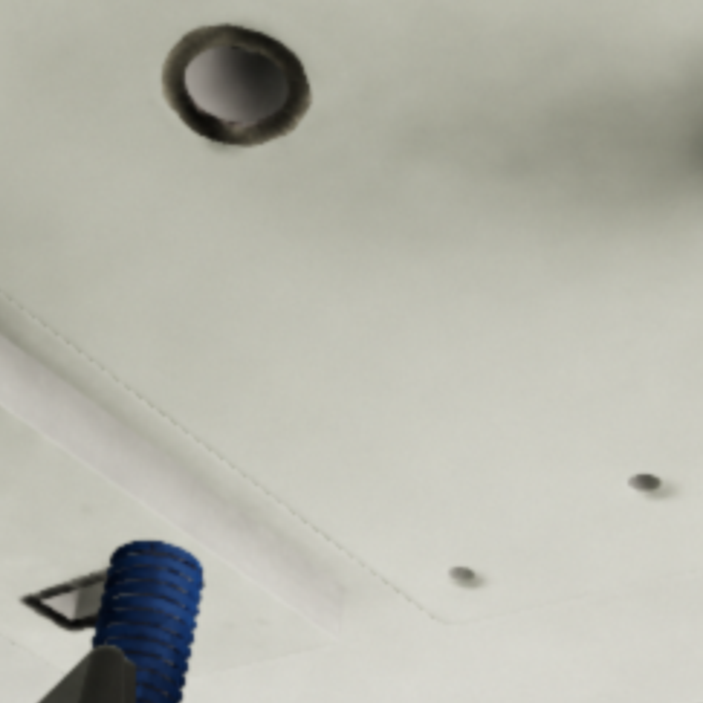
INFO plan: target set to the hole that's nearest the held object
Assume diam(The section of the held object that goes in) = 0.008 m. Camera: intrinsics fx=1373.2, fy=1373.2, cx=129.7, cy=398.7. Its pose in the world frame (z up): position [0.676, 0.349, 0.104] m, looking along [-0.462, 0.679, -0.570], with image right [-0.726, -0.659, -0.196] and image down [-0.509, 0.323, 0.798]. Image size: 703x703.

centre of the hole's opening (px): [235, 88]
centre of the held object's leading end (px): [158, 565]
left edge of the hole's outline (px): [183, 77]
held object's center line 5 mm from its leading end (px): [147, 618]
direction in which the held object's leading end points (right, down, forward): [0.19, -0.79, 0.58]
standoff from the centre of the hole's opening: 33.9 mm
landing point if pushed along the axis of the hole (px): [222, 264]
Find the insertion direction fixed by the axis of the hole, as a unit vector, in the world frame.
[0.00, 0.00, -1.00]
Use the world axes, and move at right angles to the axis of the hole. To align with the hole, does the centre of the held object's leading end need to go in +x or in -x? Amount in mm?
15.1 mm +x
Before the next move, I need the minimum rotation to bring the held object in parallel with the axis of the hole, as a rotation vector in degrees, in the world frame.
[-1, 0, 0]
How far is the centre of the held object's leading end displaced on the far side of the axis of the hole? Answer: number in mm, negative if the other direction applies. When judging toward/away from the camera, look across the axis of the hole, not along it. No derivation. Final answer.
22.3
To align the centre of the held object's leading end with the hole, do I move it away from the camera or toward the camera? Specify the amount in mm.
22.3 mm toward
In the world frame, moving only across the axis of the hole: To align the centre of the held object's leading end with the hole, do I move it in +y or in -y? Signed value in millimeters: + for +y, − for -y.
-16.5
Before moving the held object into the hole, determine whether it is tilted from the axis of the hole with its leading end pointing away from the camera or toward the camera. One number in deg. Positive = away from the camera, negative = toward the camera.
1
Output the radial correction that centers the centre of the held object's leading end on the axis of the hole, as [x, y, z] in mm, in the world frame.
[15.1, -16.5, 0.0]
